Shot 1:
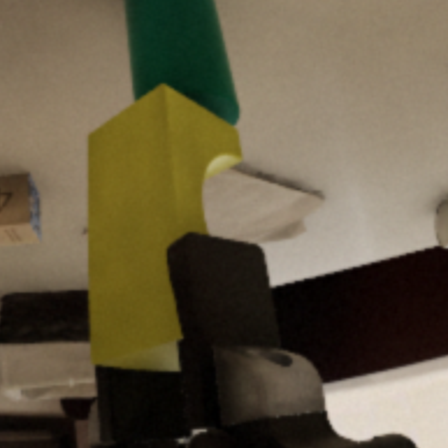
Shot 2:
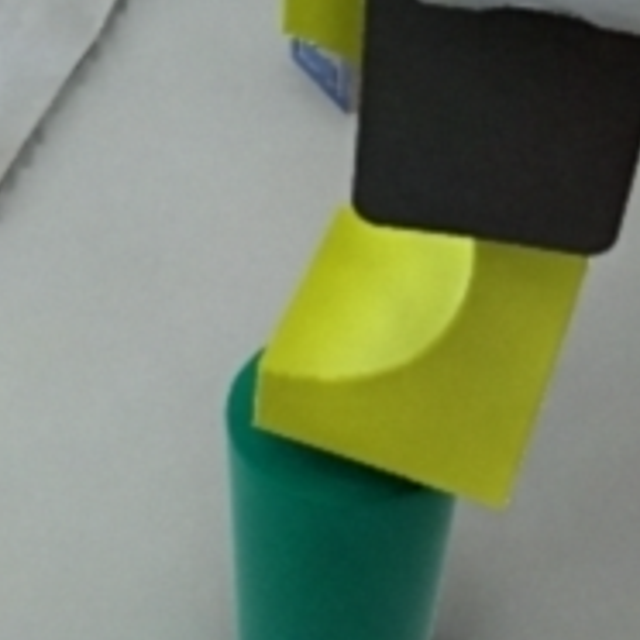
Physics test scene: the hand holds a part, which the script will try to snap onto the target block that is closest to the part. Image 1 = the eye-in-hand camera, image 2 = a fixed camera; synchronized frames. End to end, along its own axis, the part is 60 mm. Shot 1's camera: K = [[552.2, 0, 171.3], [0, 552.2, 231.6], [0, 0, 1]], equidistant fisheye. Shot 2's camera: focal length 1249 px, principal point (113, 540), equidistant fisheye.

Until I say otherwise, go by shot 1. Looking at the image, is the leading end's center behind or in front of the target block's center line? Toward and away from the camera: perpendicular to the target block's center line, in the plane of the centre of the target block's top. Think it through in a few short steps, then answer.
Shot 1: leading end at (163, 131), target block at (188, 122)
Shot 2: leading end at (413, 377), target block at (347, 407)
Let g be the gap along the axis, d the offset away from shot 1's camera, and s the offset to the right in shot 1
s ≈ -7.3 mm
In shot 1 it looks 1.4 mm out along the axis: 0.85 g + 0.52 d + 0.01 s = 1.4
In shot 2 it looks 7.4 mm across the axis (right is positive): -0.58 d - 0.81 s = 7.4
Solving: g = 3.3 mm, d = -2.6 mm
Final answer: in front

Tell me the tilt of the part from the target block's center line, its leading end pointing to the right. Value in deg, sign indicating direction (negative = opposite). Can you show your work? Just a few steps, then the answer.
Leading end at (163, 131)
50 mm back along its center line: (178, 314)
If it were straight, that would be at (187, 317)
The difference has a component of 8.5 px to the left
At about 4.35 px/mm, that's 8.5 / 4.35 = 2.0 mm
Its back end leans asin(2.0 / 50) = 2° that way, so its leading end points to the right
Final answer: 2

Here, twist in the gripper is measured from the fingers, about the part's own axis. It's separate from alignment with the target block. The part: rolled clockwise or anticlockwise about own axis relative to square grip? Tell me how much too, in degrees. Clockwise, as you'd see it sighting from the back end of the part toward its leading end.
12° clockwise

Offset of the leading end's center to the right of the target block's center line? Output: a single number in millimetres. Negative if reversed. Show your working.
Leading end at (163, 131), target block at (188, 122)
Gap along the axis ≈ 3.4 mm
Pushed straight on, it lands at (161, 121)
Its miss has a component of 26.8 px to the left
Scale that way ≈ 3.7 px/mm
Offset = 26.8 / 3.7 = 7.2 mm
Final answer: -7.2

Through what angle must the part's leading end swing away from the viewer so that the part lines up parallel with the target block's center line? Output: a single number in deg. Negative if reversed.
-4

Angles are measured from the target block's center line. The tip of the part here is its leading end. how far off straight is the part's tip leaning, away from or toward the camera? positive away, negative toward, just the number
+4°

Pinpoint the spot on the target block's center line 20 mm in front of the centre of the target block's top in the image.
(199, 187)

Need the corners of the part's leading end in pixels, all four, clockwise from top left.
(86, 136), (163, 82), (238, 128), (162, 171)

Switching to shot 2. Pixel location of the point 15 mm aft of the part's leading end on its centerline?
(433, 284)

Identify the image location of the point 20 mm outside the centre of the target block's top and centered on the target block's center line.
(353, 278)

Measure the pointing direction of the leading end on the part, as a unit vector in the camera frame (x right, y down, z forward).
[0.04, 0.56, 0.83]

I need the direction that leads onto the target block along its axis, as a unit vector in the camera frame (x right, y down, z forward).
[0.11, 0.59, 0.80]

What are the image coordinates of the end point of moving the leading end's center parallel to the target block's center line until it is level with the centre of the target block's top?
(411, 398)

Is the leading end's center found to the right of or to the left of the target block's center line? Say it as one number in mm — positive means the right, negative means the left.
7.3
